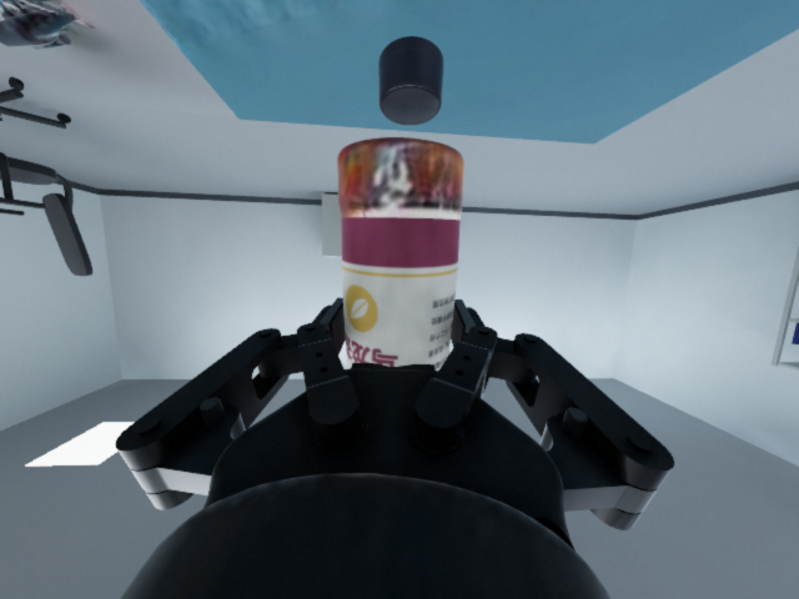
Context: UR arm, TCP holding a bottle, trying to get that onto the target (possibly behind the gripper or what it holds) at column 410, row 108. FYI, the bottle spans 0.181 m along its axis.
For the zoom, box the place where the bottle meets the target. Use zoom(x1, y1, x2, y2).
zoom(190, 0, 570, 380)
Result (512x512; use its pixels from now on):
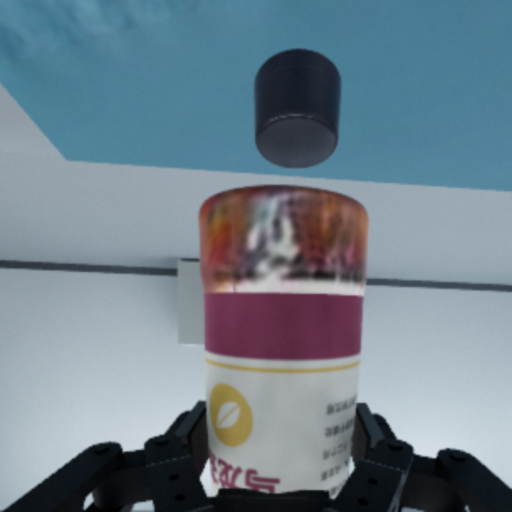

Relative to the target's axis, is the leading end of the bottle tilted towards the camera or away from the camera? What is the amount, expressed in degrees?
Towards, 10°

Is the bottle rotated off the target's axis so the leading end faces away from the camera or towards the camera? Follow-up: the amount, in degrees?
Towards, 10°

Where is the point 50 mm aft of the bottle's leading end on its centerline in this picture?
[281, 342]

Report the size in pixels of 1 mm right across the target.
2.8

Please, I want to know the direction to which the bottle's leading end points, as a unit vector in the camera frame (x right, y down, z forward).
[0.02, -0.96, -0.29]

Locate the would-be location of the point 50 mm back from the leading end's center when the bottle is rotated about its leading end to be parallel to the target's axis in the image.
[279, 343]

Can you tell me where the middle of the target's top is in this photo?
[296, 146]

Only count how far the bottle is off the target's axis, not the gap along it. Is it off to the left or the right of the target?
left

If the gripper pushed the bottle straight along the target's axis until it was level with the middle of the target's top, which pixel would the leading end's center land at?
[285, 149]

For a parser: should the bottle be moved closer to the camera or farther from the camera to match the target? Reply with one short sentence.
It should be moved closer to the camera.

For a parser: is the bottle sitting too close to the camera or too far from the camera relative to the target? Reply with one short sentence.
It is too far from the camera.

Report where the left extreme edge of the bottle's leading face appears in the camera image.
[205, 206]

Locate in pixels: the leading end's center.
[283, 208]

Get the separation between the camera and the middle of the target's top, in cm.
15.0 cm

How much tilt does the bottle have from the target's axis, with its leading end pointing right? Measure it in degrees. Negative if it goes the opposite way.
-1

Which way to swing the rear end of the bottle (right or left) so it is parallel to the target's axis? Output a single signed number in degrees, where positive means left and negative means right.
1
